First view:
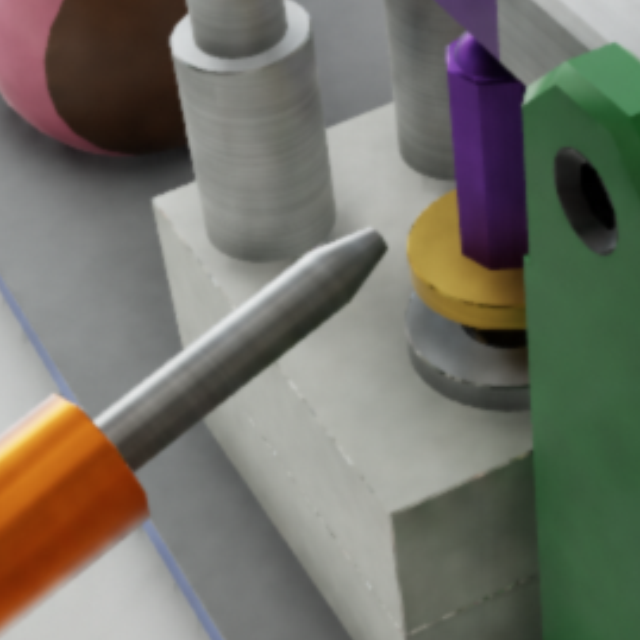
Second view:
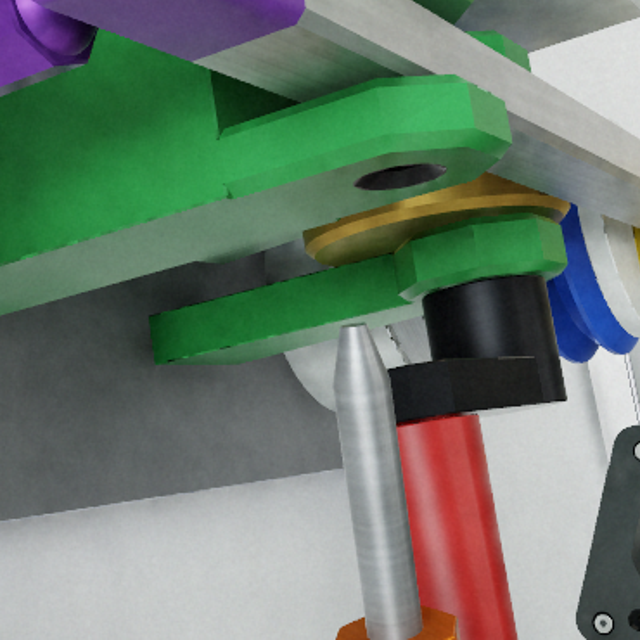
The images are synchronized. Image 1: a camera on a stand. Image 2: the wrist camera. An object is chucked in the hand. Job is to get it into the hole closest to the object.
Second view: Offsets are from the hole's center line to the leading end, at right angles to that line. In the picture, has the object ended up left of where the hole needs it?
Yes

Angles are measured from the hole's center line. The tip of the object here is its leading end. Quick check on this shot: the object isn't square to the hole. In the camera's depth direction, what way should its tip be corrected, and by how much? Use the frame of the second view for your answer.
Away from the camera, 15.3°

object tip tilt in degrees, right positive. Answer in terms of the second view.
1.5

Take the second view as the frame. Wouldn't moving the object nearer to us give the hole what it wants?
No

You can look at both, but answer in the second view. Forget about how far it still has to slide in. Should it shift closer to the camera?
No
